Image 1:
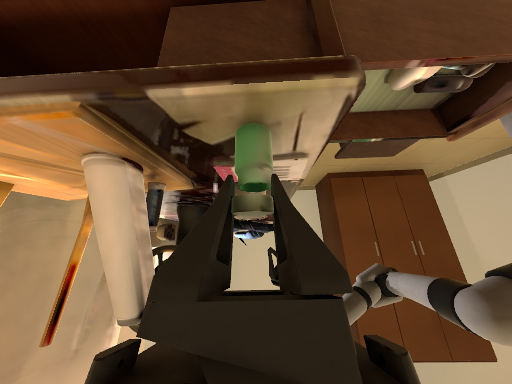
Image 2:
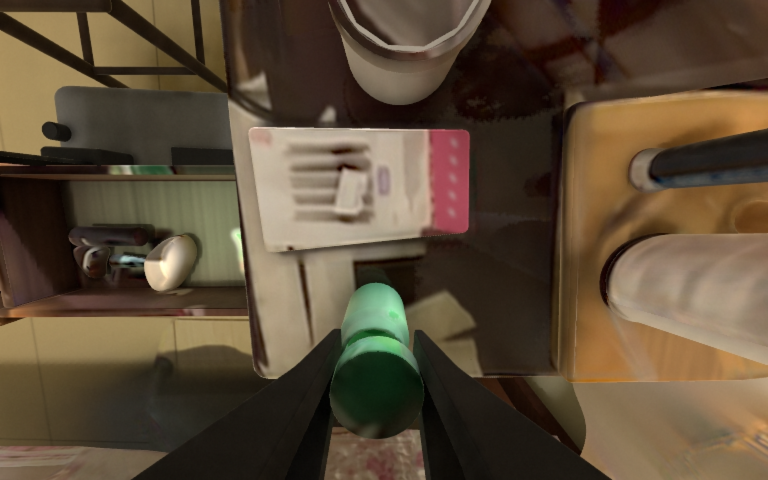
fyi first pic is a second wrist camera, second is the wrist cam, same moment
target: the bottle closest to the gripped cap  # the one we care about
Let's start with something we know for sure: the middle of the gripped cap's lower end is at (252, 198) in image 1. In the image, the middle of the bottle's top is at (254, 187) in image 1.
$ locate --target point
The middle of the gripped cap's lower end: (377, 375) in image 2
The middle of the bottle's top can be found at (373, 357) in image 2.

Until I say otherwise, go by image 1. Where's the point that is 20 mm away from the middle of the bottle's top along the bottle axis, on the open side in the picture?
(255, 214)
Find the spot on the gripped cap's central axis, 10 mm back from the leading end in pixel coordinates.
(252, 212)
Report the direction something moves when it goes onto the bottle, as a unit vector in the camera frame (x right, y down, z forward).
[-0.03, -0.95, 0.30]
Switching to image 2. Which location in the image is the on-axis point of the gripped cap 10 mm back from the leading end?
(377, 394)
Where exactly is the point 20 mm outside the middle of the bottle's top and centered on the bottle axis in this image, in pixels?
(371, 395)
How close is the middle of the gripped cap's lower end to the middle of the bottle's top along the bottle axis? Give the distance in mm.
8.6 mm
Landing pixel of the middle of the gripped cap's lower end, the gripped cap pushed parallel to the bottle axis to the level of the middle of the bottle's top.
(377, 361)
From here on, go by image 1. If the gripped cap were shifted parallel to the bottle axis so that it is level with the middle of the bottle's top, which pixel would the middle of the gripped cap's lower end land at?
(252, 187)
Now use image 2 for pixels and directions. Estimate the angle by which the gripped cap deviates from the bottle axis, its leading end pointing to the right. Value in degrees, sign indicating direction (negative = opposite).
-0.7
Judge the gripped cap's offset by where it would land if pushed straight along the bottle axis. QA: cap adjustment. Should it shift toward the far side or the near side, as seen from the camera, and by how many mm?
Near side, 1.5 mm
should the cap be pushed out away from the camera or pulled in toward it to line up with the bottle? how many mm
pulled in toward the camera, 1.5 mm
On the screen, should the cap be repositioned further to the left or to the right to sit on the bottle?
It should be repositioned further to the left.
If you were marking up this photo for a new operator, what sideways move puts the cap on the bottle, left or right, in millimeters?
Left, 1.6 mm
